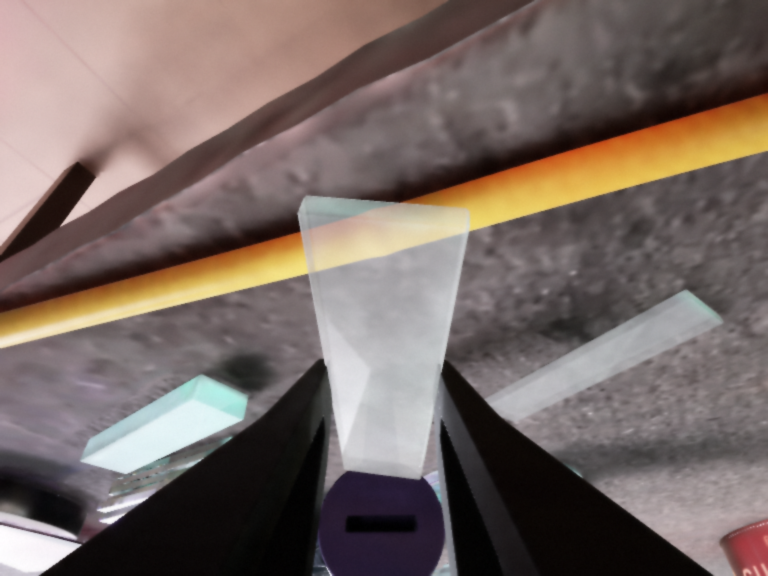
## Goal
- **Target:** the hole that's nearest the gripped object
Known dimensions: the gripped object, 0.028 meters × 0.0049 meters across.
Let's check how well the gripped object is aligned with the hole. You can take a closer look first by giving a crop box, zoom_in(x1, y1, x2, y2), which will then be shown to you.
zoom_in(230, 240, 560, 570)
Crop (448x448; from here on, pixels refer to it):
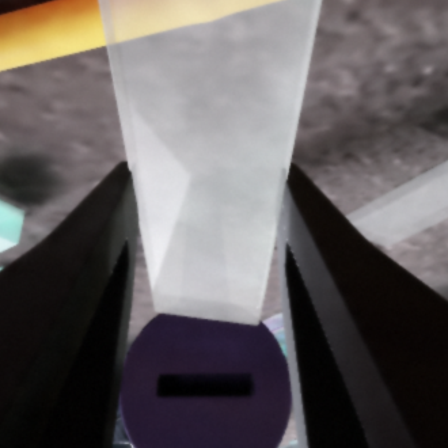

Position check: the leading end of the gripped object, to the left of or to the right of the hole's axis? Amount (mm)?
0.2 mm right

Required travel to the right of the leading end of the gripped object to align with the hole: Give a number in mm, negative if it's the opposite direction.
-0.2

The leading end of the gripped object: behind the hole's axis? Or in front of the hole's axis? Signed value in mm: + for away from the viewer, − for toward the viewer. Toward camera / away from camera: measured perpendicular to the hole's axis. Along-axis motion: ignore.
9.8

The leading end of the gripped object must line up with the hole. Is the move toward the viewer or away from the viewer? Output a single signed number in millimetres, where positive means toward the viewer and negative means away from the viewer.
9.8

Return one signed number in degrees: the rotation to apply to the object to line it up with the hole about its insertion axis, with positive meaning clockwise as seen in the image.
-7.9

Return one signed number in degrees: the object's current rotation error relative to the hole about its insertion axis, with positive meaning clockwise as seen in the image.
7.9

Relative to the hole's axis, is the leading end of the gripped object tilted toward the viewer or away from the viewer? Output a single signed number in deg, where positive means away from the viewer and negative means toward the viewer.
0.4

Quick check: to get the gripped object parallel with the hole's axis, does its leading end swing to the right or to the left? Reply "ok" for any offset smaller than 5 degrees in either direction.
ok
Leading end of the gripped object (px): [207, 310]
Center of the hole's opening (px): [205, 384]
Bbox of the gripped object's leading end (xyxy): [154, 294, 260, 326]
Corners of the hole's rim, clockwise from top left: [157, 374], [253, 372], [255, 395], [156, 397]
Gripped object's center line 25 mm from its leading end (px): [207, 272]
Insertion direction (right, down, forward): [-0.01, 0.67, 0.74]
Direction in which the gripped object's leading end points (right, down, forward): [0.00, 0.66, 0.75]

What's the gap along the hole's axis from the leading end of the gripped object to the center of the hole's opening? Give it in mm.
Unclear from nearly end-on: roughly 20 to 42 mm. A side view would settle it.
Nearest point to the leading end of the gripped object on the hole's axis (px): [206, 348]
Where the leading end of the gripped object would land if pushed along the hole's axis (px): [206, 350]
